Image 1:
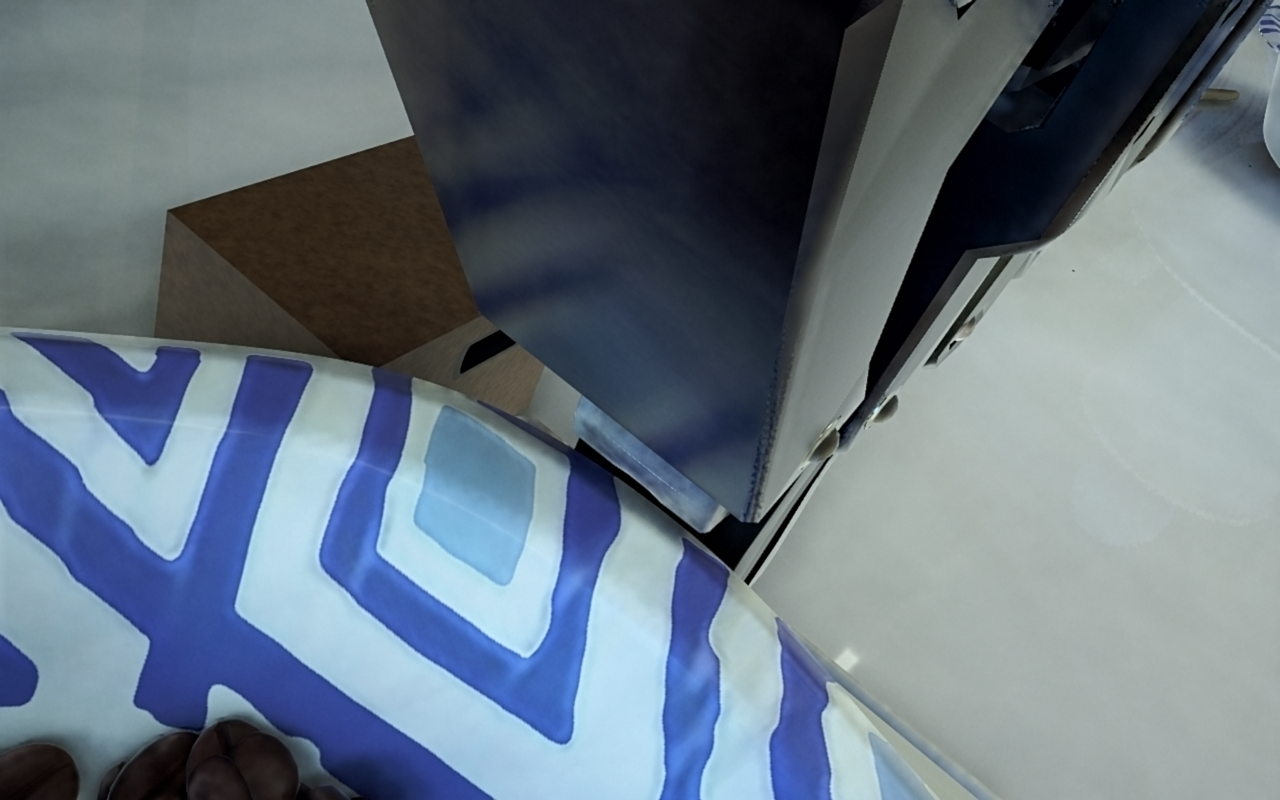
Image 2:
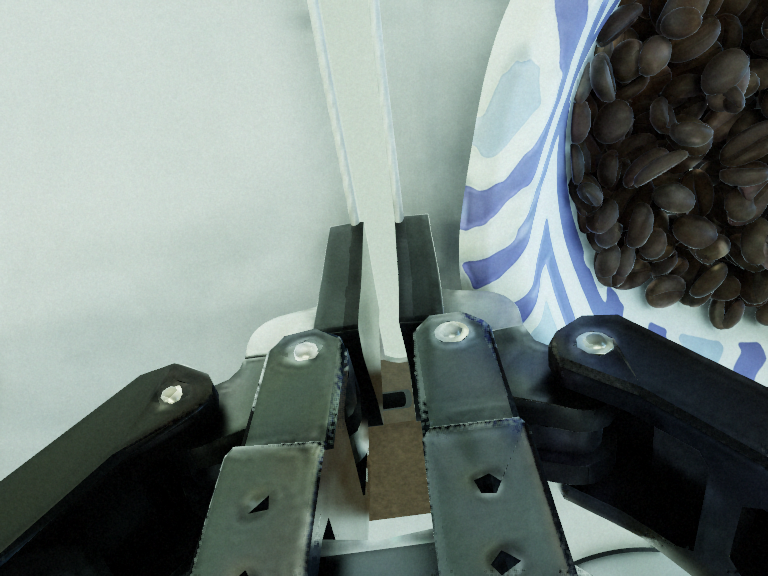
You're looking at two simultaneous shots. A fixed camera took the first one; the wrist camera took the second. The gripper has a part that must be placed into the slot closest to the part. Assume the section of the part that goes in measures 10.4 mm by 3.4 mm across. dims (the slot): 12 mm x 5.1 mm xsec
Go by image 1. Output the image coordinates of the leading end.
[498, 424]
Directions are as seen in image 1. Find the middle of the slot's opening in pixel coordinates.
[493, 344]
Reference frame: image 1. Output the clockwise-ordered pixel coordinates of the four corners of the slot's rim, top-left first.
[467, 346], [529, 314], [518, 342], [457, 376]
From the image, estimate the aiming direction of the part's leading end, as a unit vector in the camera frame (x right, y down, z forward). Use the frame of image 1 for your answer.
[-0.75, -0.60, 0.27]
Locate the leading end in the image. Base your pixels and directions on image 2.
[399, 360]
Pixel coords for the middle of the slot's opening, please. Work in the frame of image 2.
[380, 402]
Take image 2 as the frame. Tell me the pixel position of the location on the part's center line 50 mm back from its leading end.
[367, 156]
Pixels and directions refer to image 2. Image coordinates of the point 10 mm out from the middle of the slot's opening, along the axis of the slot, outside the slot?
[373, 369]
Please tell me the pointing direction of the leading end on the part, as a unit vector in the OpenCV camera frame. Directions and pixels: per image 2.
[0.13, 0.82, 0.55]
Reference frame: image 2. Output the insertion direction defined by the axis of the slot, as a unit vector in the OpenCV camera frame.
[0.15, 0.82, 0.55]
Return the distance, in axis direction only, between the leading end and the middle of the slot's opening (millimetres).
8 mm
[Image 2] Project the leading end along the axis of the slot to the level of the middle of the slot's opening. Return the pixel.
[404, 385]
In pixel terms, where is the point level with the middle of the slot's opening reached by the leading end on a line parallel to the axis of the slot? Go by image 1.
[454, 387]
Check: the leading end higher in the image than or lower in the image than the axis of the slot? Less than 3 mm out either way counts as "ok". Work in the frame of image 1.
Lower
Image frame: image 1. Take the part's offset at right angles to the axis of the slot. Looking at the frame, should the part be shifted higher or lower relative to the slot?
Higher
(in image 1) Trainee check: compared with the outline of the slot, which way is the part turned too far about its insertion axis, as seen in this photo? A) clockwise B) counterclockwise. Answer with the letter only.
A
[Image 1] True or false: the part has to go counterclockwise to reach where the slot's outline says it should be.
True.
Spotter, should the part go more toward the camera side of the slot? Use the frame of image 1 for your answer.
No
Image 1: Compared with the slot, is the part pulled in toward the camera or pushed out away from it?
Pulled in
